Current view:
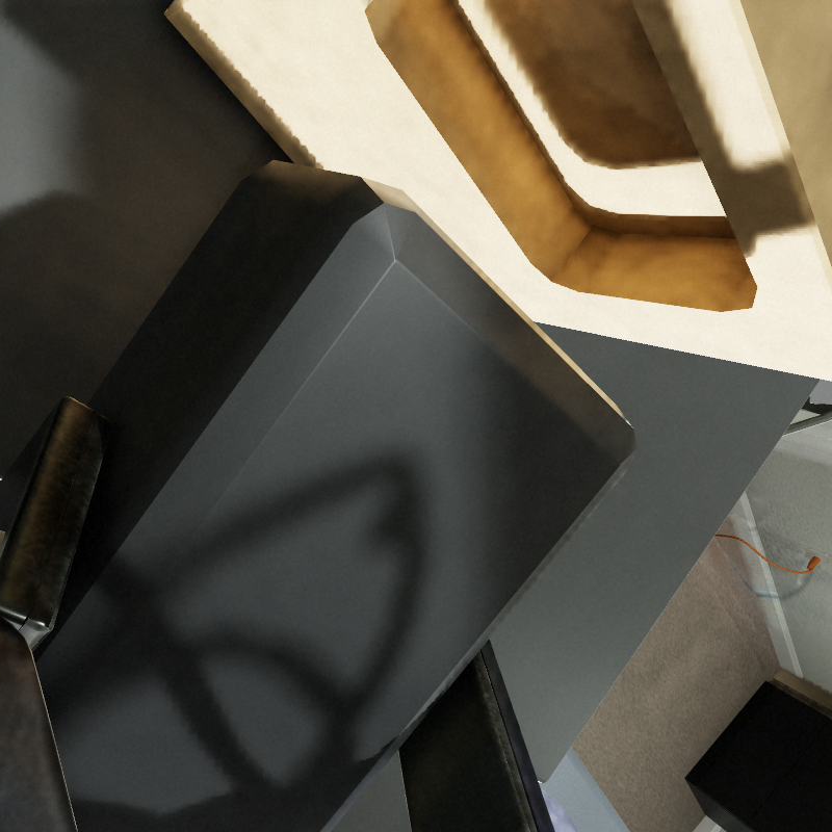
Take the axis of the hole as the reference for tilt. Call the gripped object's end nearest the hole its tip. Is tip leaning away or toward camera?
toward
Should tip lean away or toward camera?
away
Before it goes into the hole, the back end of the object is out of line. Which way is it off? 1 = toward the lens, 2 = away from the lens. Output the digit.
2
